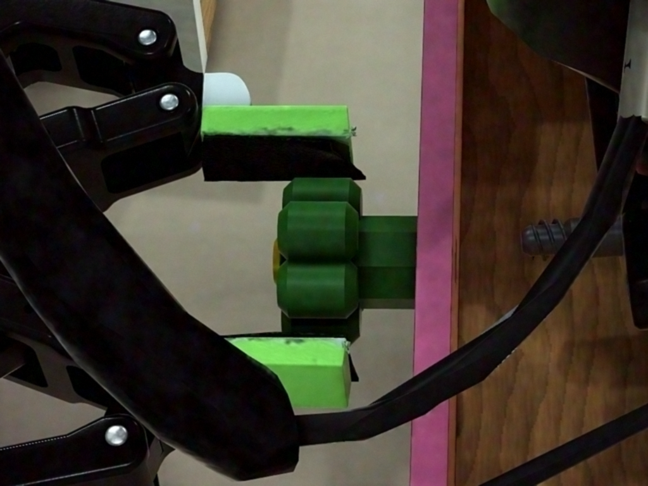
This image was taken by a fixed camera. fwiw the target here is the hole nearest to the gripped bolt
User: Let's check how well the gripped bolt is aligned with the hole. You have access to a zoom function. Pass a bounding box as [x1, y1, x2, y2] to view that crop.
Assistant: [358, 100, 648, 390]
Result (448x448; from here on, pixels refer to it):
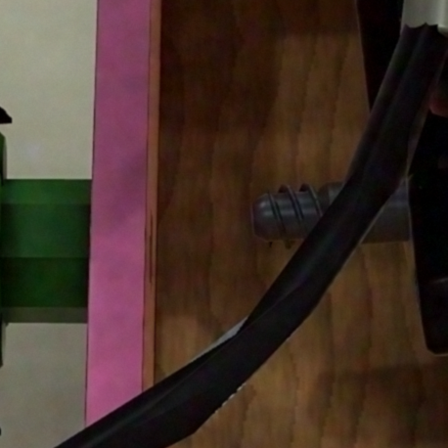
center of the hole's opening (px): (151, 251)
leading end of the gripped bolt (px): (252, 218)
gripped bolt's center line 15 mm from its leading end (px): (352, 212)
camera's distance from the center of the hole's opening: 58.0 cm
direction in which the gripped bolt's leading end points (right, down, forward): [-1.00, 0.06, 0.03]
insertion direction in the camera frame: [-1.00, -0.01, 0.08]
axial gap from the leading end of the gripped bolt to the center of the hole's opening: 15.1 mm
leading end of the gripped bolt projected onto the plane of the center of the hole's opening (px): (151, 218)

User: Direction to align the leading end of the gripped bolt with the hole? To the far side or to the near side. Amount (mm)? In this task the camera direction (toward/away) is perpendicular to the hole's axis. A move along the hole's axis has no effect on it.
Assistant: Can't tell exactly from this view: probably between 10.0 mm to the near side and 12.0 mm to the far side. A closer look or another angle would help.

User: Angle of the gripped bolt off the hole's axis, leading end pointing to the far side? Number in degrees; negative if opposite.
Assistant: -3

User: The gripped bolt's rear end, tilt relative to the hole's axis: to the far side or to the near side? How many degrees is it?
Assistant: 3 deg to the far side
